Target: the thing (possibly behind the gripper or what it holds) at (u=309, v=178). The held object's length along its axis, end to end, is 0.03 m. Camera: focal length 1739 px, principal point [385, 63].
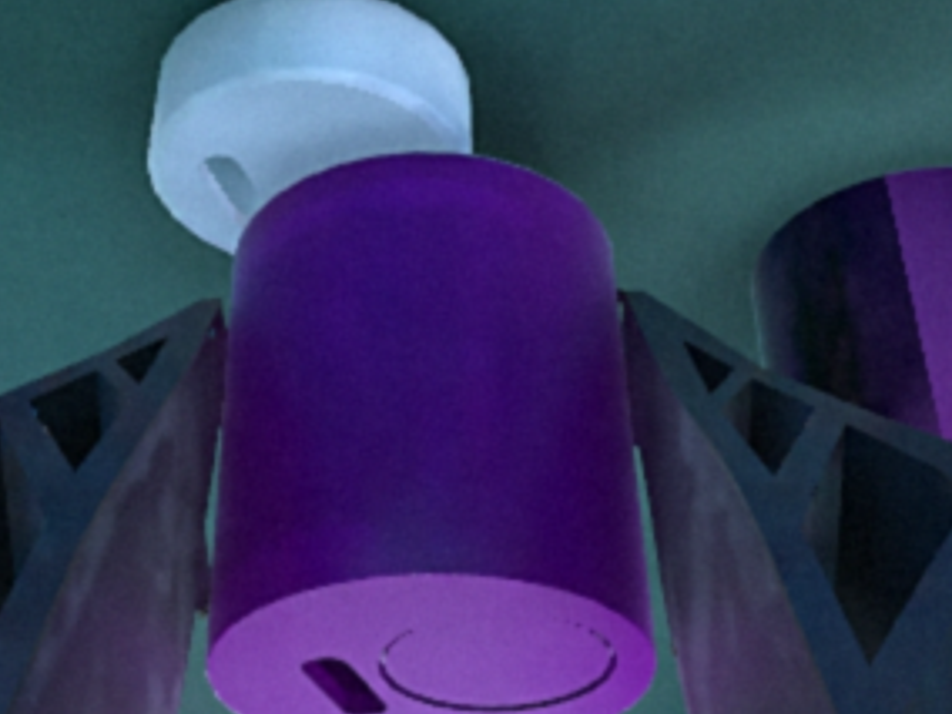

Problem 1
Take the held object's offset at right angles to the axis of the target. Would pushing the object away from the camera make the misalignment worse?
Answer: Yes

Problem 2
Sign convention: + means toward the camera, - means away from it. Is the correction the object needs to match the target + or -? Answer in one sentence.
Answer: The correction is +.

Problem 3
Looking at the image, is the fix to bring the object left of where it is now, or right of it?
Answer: The fix is to bring it left.

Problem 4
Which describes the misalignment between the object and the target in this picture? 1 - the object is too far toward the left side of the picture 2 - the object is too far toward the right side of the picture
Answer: 2
